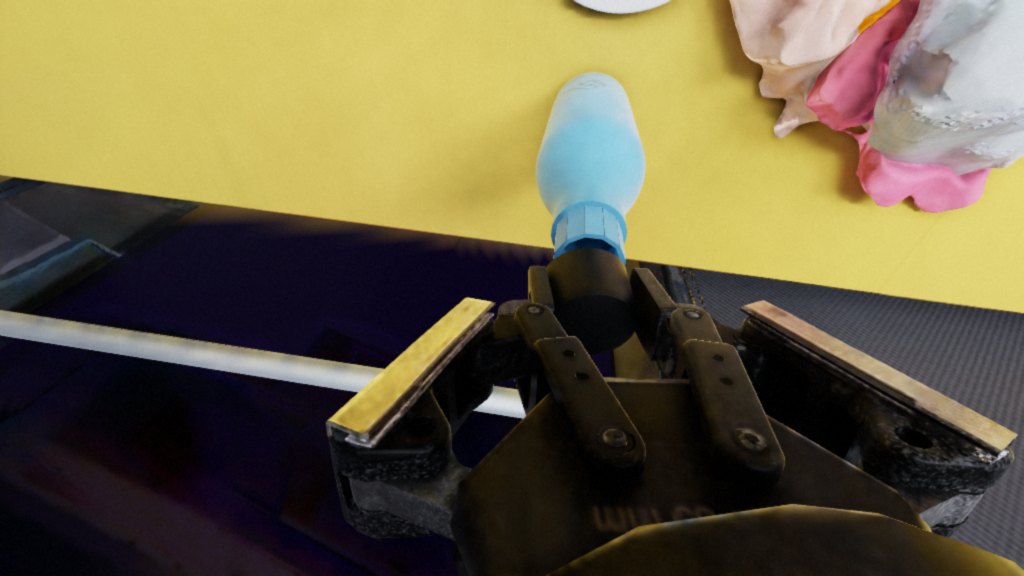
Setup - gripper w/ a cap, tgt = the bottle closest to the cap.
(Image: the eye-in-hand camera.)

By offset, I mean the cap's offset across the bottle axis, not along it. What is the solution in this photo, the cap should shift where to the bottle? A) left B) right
B

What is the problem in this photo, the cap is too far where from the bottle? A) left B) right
A

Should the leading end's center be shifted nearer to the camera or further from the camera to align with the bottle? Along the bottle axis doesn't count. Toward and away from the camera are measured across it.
nearer

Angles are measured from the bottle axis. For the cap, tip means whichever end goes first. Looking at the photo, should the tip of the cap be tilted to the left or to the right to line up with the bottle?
To the right.

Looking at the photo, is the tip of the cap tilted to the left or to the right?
To the left.

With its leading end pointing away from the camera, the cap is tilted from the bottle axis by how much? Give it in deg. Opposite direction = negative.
-6
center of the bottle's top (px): (588, 264)
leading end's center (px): (583, 281)
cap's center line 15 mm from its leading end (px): (587, 306)
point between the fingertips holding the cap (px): (584, 286)
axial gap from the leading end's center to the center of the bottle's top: 5.4 mm
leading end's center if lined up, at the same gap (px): (588, 272)
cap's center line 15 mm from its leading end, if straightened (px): (583, 303)
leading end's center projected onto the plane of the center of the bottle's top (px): (583, 274)
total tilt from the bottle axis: 9°
